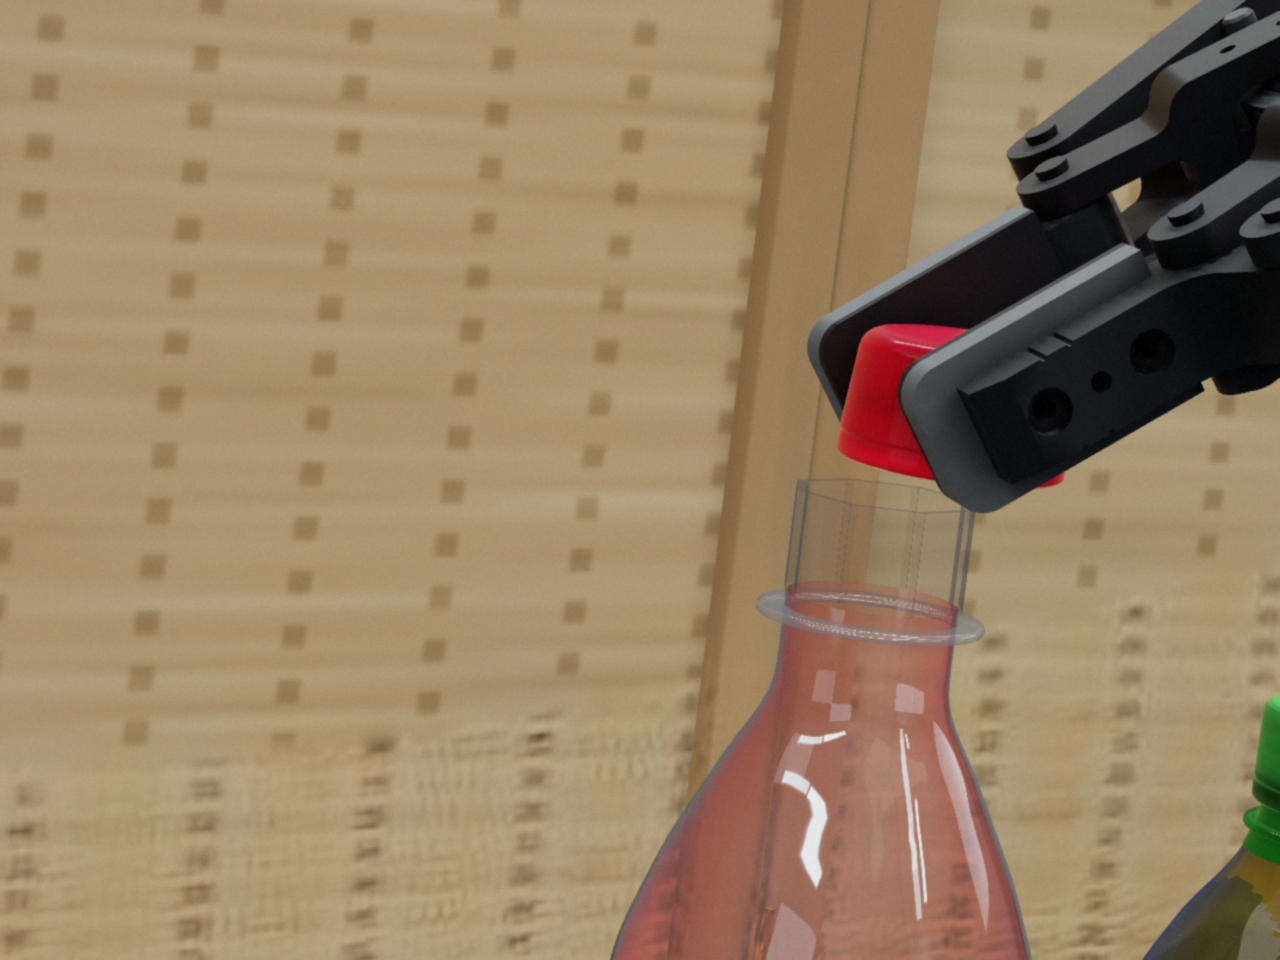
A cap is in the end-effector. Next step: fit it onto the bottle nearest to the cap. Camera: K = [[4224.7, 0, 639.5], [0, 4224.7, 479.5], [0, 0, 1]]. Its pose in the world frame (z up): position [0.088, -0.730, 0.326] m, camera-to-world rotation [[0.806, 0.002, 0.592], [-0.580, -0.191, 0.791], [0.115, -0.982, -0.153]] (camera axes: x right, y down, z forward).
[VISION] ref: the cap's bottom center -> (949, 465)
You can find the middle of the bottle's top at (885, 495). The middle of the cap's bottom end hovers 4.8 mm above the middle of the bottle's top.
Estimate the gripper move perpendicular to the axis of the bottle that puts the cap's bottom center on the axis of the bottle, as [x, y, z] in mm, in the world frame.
[-8.7, 2.7, 0.0]
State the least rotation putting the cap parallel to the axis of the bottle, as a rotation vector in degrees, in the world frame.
[-1, 0, 0]
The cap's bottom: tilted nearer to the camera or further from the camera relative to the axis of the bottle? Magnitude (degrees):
further, 1°
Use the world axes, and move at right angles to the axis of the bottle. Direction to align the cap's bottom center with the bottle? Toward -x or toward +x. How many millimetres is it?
-x, 8.7 mm
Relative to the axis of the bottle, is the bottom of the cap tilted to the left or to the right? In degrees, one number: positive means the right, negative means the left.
-1
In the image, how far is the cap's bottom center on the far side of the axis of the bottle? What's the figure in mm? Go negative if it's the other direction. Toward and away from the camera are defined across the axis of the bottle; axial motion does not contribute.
+3.6
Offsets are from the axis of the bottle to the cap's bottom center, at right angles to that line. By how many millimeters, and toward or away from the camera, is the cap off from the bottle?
3.6 mm away from the camera.
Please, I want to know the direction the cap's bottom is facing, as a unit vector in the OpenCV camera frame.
[-0.13, 0.98, 0.16]
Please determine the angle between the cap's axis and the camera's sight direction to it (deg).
81°
